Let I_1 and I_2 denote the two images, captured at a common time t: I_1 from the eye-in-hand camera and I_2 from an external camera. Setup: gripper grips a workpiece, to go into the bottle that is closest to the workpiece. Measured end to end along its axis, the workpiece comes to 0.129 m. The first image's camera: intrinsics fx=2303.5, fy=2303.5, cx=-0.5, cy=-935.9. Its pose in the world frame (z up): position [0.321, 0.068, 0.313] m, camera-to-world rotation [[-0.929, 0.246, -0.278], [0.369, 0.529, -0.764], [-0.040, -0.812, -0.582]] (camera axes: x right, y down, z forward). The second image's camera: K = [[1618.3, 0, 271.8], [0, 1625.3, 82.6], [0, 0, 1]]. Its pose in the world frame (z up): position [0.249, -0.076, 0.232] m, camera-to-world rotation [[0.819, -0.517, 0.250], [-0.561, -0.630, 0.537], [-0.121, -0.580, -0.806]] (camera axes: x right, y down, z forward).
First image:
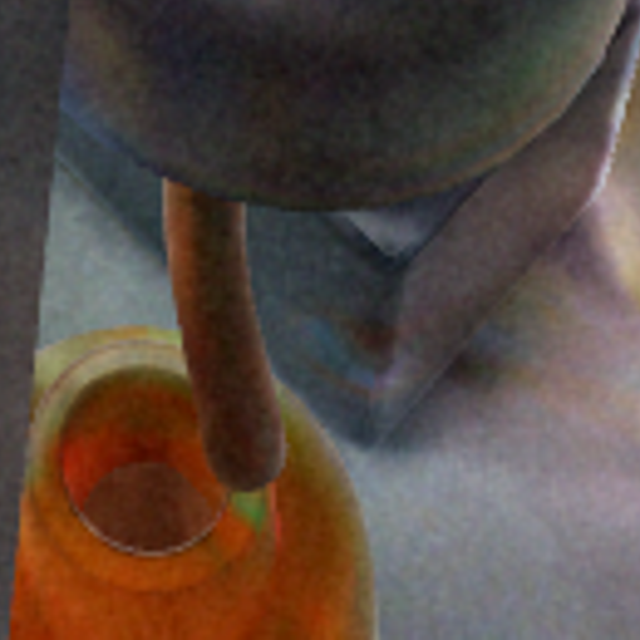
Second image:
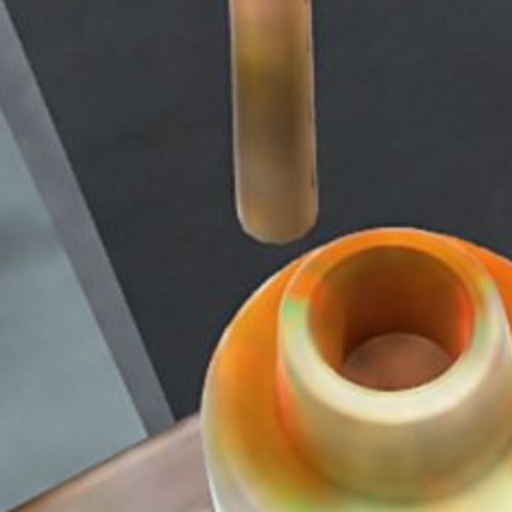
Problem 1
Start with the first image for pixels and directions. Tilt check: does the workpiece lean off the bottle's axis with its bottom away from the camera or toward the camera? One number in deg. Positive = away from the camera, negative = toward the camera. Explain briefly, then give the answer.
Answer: If it were straight, the workpiece would be seen about 23° from end-on
It's seen about 19° from end-on
Its top leans 23 - 19 = 4° toward the camera, so its bottom points away from the camera
Final answer: 4
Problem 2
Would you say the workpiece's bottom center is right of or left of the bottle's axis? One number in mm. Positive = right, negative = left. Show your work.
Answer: Bottom at [243, 449], bottle at [146, 457]
Gap along the axis ≈ 13.3 mm
Pushed straight in, it lands at [240, 522]
Its miss has a component of 95.0 px right
Scale that way ≈ 11.82 px/mm
Offset = 95.0 / 11.82 = 8.0 mm
Final answer: 8.0
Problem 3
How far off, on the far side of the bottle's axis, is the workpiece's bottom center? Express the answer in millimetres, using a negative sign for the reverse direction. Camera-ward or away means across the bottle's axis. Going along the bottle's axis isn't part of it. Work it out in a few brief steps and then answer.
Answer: The first image: bottom at [243, 449], bottle at [146, 457]
The second image: bottom at [279, 217], bottle at [389, 318]
Let g be the gap along the axis, d the offset away from the first image's camera, and s the offset to the right in the first image
s ≈ 8.0 mm
In the first image it looks 0.8 mm out along the axis: 0.39 g + 0.92 d - 0.04 s = 0.8
In the second image it looks 9.7 mm out along the axis: 0.46 g - 0.89 d - 0.05 s = 9.7
Solving: g = 13.4 mm, d = -4.4 mm
Final answer: -4.4
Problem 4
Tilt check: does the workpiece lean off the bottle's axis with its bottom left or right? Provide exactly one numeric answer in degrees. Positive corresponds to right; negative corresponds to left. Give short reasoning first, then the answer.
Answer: Bottom at [243, 449]
50 mm back along its center line: [254, 167]
If it were straight, that would be at [259, 110]
The difference has a component of 5.4 px left
At about 14.93 px/mm, that's 5.4 / 14.93 = 0.4 mm
Its top leans asin(0.4 / 50) = 0° that way
Final answer: 0
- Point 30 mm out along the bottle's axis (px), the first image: [145, 281]
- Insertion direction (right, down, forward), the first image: [0.04, 0.81, 0.58]
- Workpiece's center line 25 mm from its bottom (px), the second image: [239, 22]
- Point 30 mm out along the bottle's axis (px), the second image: [365, 135]
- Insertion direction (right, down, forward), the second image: [0.12, 0.58, 0.81]
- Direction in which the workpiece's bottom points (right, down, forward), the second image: [0.12, 0.64, 0.76]
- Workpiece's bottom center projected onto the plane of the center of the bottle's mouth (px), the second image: [296, 290]
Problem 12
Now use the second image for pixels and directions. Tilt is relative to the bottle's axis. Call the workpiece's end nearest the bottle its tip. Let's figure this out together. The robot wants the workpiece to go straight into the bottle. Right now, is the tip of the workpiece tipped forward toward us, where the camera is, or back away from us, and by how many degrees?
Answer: Forward toward us, 5 degrees.
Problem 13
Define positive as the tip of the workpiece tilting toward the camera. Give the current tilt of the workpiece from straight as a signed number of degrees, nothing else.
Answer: 5
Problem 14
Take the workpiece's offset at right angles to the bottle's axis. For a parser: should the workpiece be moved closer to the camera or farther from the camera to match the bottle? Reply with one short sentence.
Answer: It should be moved closer to the camera.
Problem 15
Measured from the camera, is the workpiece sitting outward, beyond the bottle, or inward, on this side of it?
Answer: Outward
